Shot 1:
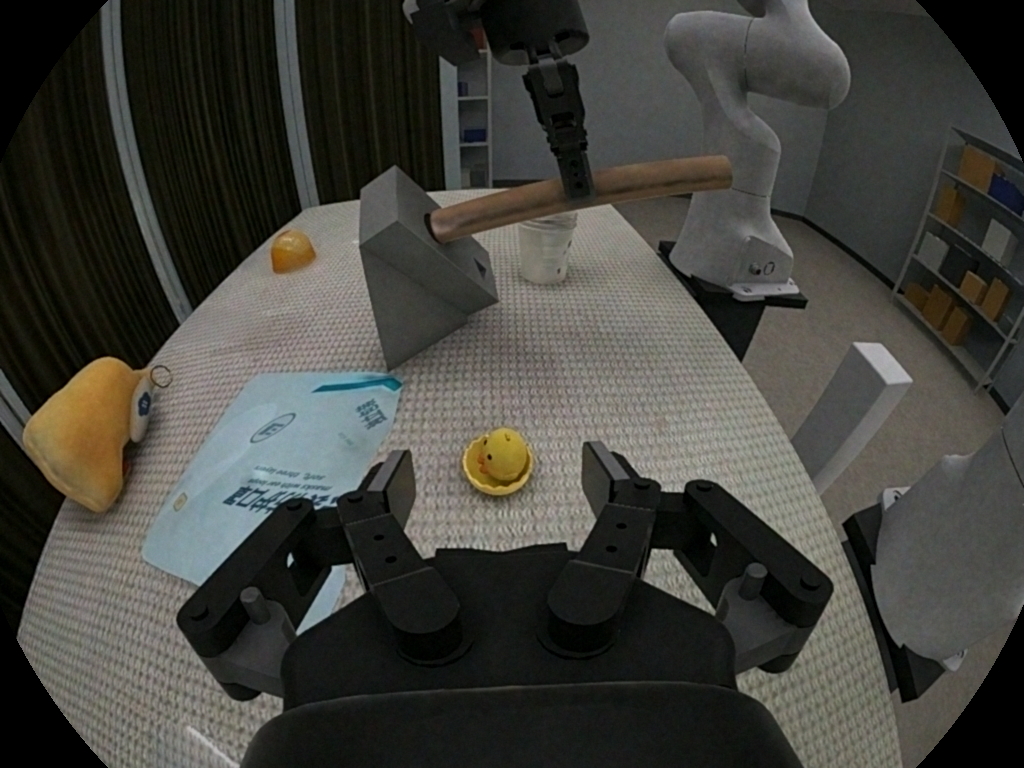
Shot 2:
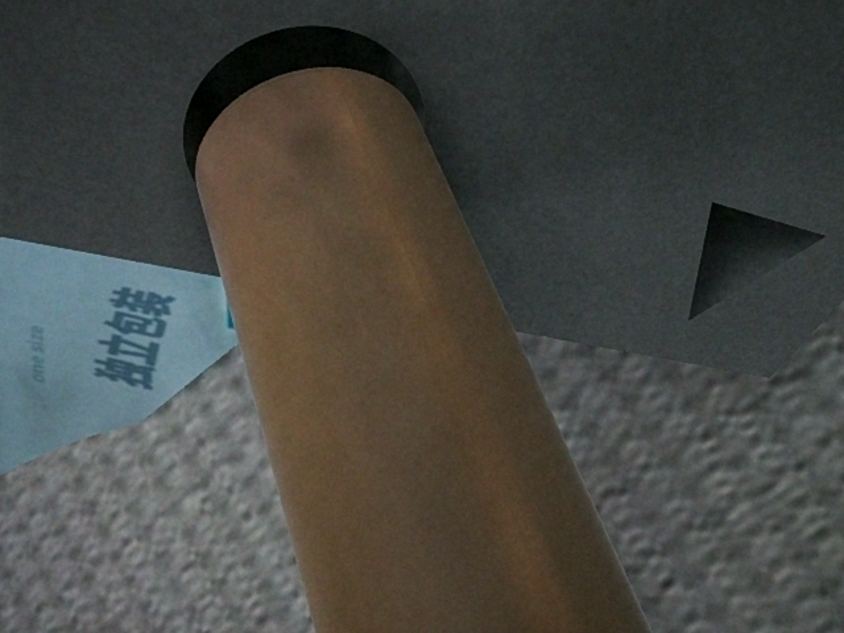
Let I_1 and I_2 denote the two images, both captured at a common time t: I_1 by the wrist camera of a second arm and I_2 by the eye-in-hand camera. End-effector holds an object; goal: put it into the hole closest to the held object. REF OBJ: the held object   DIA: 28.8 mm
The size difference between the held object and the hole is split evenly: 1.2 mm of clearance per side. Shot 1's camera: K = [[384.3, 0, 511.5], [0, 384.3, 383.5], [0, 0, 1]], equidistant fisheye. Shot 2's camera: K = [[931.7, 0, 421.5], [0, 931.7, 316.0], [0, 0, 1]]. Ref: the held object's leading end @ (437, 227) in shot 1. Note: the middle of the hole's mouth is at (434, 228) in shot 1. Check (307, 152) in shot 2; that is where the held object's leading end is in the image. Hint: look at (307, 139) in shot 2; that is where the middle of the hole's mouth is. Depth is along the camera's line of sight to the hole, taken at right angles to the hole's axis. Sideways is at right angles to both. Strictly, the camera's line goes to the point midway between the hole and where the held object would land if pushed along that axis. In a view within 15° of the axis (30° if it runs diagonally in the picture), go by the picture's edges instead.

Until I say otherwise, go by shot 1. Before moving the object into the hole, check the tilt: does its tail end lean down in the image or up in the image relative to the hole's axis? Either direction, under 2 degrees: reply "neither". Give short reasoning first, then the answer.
Leading end at (437, 227)
50 mm back along its center line: (493, 211)
If it were straight, that would be at (488, 199)
The difference has a component of 12.7 px down in the image
At about 1.22 px/mm, that's 12.7 / 1.22 = 10.4 mm
Its tail end leans asin(10.4 / 50) = 12° that way, so its leading end points up in the image
Answer: Down
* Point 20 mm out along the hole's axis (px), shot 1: (454, 217)
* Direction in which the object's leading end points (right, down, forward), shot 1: [-0.95, 0.14, 0.26]
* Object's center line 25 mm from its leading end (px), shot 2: (363, 307)
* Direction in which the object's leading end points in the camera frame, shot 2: [-0.31, -0.79, 0.52]
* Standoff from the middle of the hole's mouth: 2.9 mm
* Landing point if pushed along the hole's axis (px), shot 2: (304, 139)
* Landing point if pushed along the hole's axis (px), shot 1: (434, 228)
